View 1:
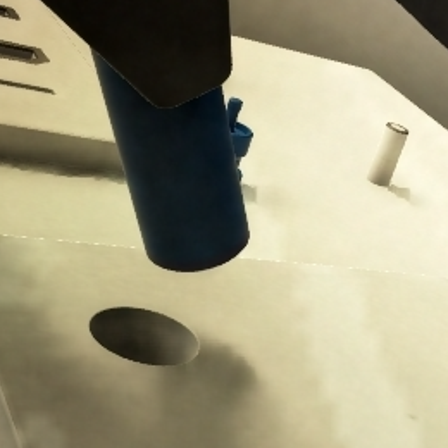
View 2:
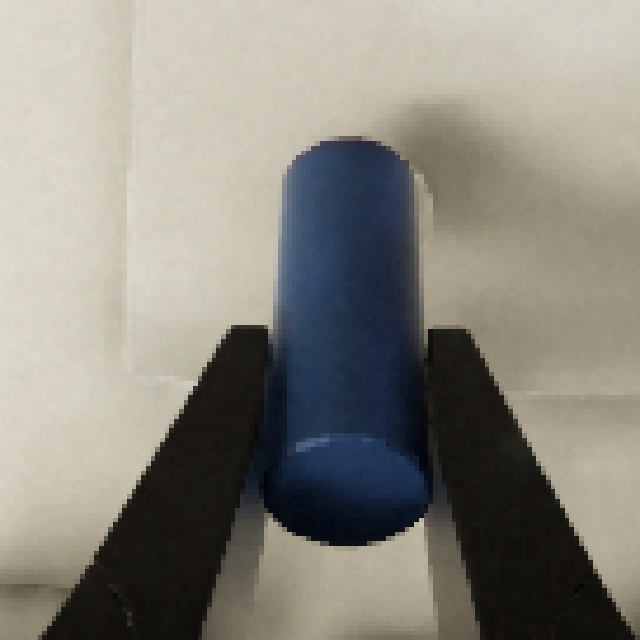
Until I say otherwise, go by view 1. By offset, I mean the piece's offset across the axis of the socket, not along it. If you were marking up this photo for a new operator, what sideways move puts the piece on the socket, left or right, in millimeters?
Left, 3.6 mm

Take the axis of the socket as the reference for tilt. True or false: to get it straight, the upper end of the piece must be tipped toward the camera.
False

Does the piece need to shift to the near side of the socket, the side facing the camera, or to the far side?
near

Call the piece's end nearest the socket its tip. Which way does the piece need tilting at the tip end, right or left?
Left
